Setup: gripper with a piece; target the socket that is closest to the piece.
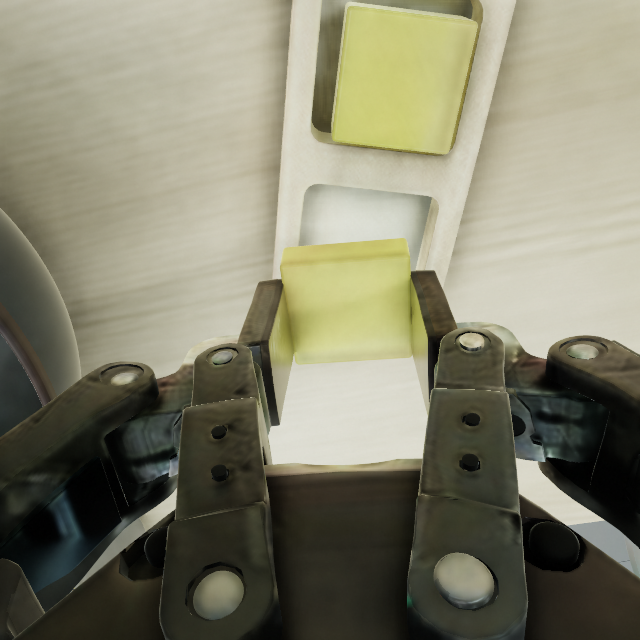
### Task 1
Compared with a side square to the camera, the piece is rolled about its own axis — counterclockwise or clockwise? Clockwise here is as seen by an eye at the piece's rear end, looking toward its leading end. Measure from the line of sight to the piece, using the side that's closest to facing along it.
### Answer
counterclockwise

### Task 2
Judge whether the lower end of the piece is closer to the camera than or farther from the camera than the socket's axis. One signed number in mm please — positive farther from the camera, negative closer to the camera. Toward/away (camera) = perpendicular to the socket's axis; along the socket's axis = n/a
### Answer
2.4

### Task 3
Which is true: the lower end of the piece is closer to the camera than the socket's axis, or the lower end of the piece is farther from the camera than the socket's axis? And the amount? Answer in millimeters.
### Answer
2.4 mm farther

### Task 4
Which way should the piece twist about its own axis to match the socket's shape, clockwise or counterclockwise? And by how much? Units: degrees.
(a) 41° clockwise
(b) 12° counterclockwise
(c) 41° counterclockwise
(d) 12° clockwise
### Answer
d

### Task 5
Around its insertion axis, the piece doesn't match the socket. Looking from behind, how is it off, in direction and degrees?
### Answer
Counter-clockwise by 12°

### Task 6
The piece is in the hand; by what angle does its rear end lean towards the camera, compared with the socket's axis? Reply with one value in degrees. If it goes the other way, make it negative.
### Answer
-2

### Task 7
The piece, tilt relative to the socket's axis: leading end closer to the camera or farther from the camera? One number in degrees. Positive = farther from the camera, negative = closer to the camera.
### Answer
-2

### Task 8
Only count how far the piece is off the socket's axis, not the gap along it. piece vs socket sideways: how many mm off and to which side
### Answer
5.3 mm, left

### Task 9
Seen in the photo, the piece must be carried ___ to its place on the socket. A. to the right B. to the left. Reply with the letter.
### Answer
A
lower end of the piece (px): (348, 293)
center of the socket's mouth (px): (363, 252)
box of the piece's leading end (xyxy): [282, 235, 409, 343]
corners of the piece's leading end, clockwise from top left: (282, 246), (406, 235), (409, 336), (298, 343)
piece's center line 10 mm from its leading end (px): (349, 313)
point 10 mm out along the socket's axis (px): (365, 267)

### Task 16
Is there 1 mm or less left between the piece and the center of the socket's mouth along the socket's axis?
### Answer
no
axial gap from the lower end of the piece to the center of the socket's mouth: 20.2 mm
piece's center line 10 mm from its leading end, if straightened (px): (350, 311)
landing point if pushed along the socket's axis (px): (346, 261)
